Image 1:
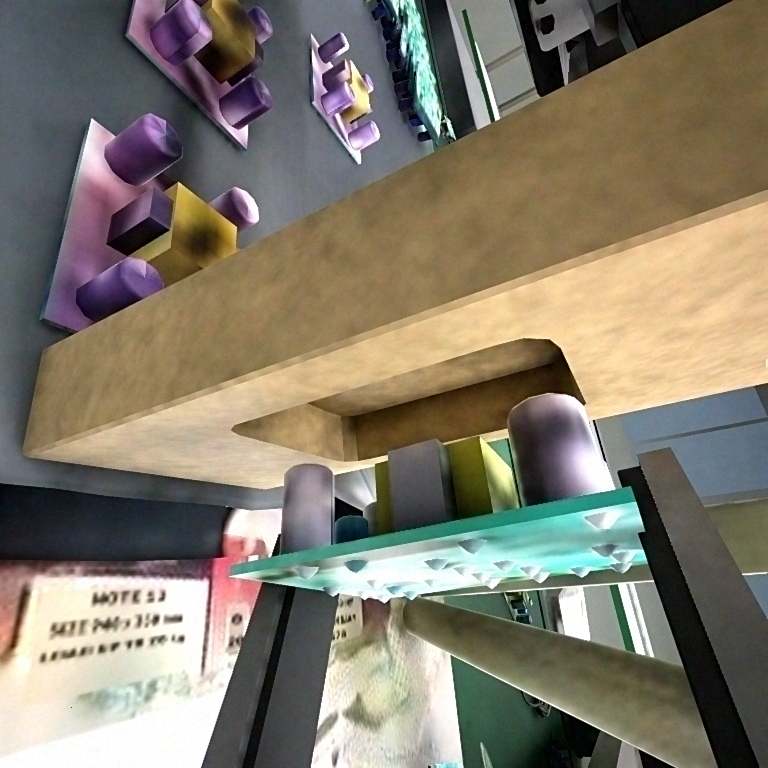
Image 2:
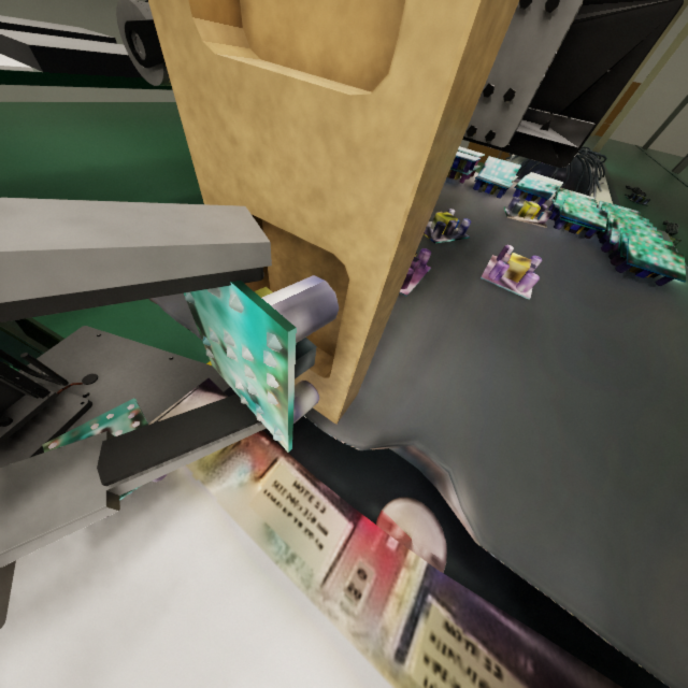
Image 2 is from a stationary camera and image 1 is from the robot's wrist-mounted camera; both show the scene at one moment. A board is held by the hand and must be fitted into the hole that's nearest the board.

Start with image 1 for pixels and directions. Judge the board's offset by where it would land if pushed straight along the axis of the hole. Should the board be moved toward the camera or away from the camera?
toward the camera
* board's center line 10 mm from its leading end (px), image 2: (256, 343)
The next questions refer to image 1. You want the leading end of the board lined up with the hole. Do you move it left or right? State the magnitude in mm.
4 mm left
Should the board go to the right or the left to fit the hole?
It should go to the left.
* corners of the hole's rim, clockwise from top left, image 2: (227, 201), (352, 263), (329, 382), (254, 333)
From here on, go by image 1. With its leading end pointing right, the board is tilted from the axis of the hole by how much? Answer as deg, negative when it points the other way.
+1.0
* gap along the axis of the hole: 8 mm
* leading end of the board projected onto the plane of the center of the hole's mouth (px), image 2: (303, 313)
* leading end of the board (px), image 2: (286, 326)
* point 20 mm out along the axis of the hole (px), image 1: (431, 544)
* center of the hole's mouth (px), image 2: (288, 309)
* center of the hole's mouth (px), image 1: (415, 419)
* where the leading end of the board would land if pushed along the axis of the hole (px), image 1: (441, 423)
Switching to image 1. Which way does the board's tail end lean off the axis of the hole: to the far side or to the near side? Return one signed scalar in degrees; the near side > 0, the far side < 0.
+9.9
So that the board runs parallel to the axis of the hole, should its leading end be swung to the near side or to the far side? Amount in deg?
9.9 degrees to the near side
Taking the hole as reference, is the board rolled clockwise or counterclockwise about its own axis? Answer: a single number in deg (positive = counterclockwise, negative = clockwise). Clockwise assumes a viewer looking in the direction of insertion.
-0.3
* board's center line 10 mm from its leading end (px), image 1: (456, 525)
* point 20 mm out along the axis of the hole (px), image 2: (238, 347)
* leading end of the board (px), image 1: (448, 466)
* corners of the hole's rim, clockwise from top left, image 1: (215, 429), (555, 327), (588, 410), (347, 463)
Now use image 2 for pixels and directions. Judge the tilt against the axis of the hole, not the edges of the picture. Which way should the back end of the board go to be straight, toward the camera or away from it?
Toward the camera, by 3.3°.
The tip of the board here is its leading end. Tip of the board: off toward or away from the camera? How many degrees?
Toward, 3.3°
